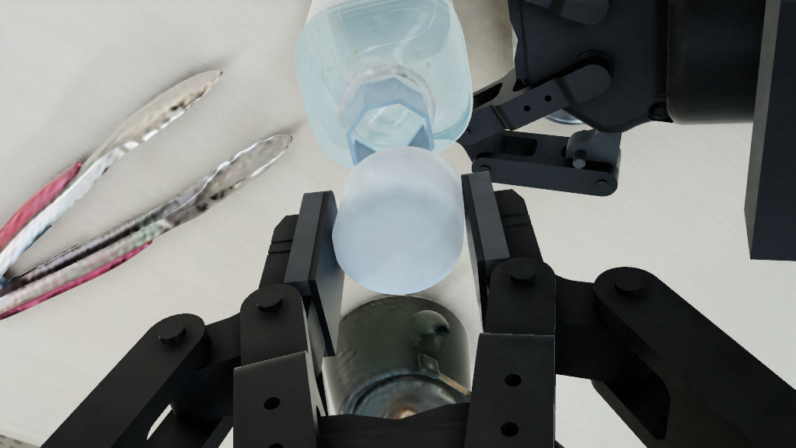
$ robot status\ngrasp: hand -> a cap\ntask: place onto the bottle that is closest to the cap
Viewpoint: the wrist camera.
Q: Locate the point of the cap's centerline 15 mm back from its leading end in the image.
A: [404, 232]

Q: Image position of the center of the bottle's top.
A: [391, 140]

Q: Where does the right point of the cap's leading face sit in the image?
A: [464, 190]

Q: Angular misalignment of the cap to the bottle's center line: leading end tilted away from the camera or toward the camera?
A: away

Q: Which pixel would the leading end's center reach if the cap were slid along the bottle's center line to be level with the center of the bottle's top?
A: [390, 141]

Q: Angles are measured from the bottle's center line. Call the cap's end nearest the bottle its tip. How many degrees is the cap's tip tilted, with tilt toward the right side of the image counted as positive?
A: 6°

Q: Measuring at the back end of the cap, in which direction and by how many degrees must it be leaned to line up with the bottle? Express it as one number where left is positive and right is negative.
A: -6°

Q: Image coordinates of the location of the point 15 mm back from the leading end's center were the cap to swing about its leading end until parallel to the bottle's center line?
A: [411, 233]

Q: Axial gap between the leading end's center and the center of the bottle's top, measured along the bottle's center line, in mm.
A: 34.5 mm

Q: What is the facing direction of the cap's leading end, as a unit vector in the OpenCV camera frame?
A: [0.00, -0.54, 0.84]

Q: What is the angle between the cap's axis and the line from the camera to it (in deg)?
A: 31°
